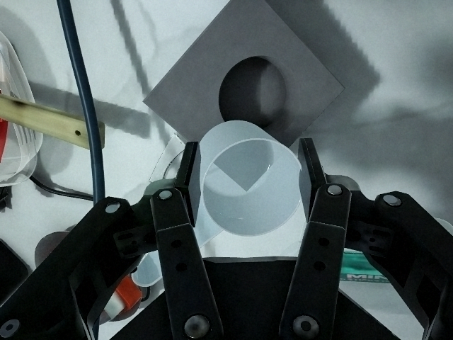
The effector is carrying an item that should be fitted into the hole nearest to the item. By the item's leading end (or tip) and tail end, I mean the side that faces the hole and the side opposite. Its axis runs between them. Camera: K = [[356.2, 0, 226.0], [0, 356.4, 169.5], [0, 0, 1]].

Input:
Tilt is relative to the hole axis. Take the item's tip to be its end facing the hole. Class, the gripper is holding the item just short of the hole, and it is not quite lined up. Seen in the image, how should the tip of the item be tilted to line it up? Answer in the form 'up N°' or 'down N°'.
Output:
down 2.3°

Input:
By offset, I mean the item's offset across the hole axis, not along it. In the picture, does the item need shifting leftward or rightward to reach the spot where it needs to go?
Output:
It needs shifting rightward.

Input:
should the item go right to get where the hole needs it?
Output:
yes

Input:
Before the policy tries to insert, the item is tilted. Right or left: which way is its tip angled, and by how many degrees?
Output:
Left, 2.4 degrees

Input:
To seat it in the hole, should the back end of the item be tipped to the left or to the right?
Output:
left

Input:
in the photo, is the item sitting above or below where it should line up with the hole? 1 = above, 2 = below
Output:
2
